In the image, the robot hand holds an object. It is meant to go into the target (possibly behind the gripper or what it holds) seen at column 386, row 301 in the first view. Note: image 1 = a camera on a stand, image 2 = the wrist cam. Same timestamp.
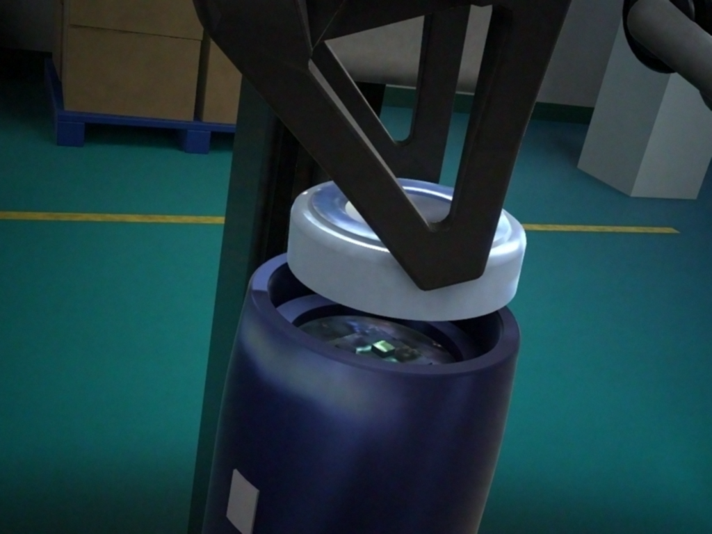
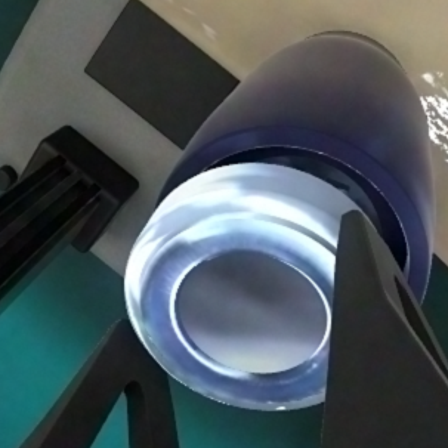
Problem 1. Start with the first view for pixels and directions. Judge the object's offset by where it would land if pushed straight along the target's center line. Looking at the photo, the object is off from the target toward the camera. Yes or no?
No

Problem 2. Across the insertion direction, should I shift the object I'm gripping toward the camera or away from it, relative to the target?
I should shift it toward the camera.

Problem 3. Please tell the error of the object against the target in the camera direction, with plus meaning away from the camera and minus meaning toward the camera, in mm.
+3.0 mm

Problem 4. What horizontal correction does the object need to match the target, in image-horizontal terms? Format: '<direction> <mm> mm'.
left 2.0 mm

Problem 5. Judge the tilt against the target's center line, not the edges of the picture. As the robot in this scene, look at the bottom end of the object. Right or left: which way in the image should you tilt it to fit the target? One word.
left

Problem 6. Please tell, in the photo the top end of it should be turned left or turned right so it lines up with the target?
right

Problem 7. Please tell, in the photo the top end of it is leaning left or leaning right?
left
